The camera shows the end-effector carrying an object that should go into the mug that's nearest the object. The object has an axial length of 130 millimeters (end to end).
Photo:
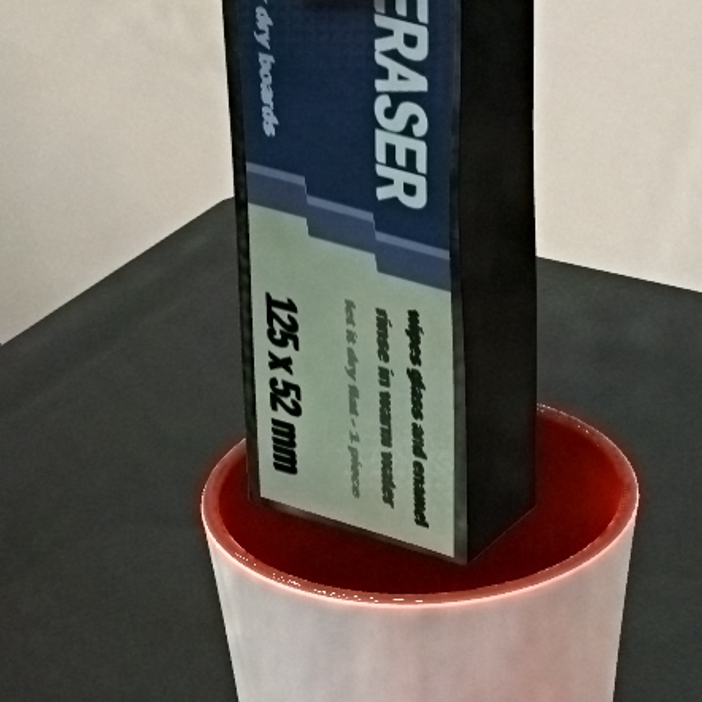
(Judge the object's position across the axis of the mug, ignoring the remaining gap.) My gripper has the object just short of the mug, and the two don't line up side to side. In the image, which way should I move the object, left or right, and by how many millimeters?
Right, 5.9 mm

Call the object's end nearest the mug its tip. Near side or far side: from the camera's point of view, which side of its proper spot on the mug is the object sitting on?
Near side

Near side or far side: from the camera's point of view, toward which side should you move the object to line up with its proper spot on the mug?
Far side

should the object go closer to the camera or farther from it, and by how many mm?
farther from the camera, 11.9 mm
